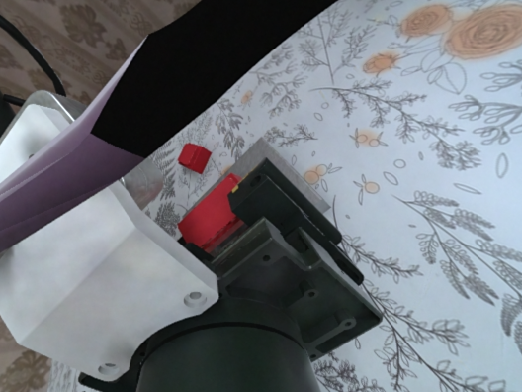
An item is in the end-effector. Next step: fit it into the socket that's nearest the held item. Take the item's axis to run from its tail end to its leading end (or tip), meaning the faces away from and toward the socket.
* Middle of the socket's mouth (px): (233, 216)
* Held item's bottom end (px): (224, 215)
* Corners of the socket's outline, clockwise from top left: (203, 224), (250, 179), (270, 206), (215, 253)
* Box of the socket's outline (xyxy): [203, 179, 270, 253]
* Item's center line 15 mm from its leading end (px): (216, 215)
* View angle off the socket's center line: 38°
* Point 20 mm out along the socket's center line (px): (219, 211)
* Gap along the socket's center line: 0.0128 m
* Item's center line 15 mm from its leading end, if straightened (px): (212, 211)
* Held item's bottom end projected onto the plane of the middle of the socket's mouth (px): (233, 218)

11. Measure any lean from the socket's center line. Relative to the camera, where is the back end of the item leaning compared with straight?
Toward the camera

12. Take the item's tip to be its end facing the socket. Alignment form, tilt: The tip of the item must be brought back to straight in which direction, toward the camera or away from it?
The tip must be brought back 16° toward the camera.

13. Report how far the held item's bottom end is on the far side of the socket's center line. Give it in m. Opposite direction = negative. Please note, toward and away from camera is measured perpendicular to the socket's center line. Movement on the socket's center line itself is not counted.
-0.0004
